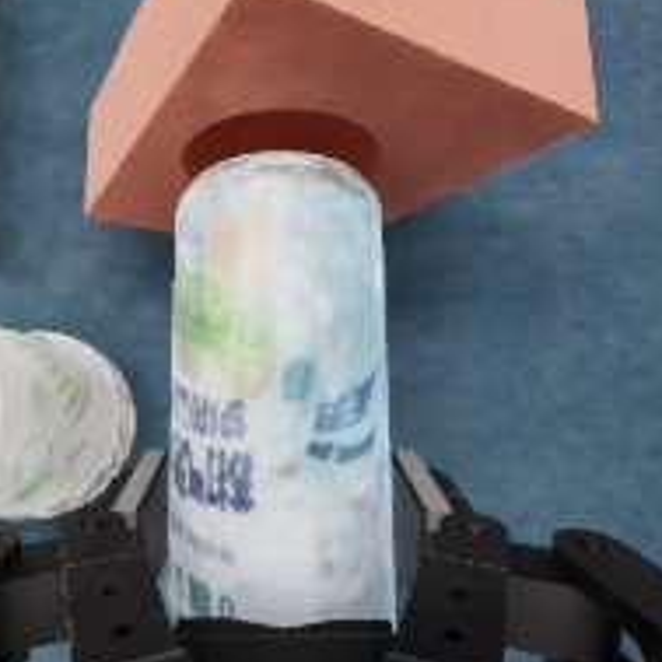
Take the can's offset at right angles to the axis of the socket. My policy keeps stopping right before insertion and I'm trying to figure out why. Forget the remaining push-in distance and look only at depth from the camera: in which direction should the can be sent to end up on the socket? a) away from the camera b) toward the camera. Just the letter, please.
a
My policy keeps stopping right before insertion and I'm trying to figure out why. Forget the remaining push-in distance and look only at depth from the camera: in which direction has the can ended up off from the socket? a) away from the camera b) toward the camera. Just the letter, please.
b
